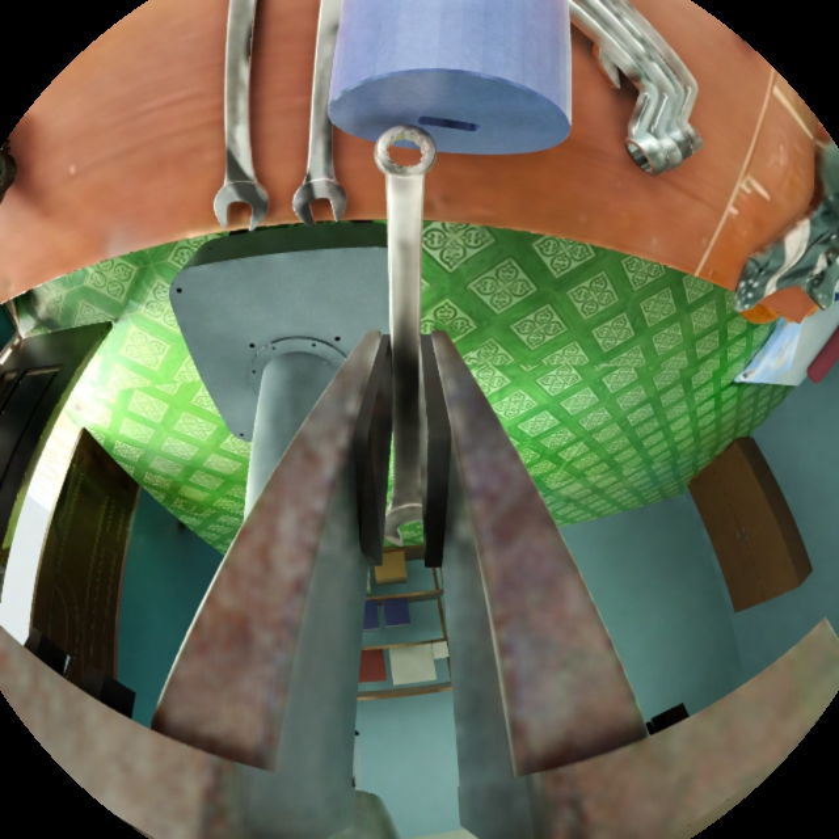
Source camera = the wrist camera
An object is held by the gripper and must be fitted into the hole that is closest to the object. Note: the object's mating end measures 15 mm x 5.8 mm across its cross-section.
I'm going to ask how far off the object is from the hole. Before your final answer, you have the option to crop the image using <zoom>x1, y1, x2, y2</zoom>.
<zoom>270, 50, 570, 350</zoom>
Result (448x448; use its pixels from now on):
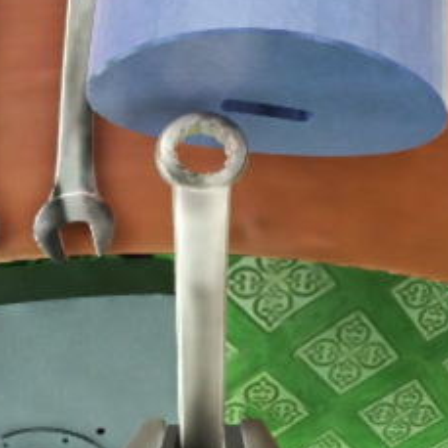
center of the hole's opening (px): x=266, y=110
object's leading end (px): x=201, y=114
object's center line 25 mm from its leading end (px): x=202, y=251
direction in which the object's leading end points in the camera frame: [0.00, -0.88, -0.47]
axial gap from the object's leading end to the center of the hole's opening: 3 mm
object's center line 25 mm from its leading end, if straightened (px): x=192, y=251
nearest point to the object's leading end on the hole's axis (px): x=265, y=124
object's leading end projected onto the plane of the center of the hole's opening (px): x=203, y=99
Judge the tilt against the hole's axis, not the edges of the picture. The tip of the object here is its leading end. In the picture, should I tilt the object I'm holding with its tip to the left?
No
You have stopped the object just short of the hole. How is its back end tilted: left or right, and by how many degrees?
Right, 4°
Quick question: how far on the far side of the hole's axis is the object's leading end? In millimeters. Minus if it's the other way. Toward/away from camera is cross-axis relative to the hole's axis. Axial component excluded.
-4
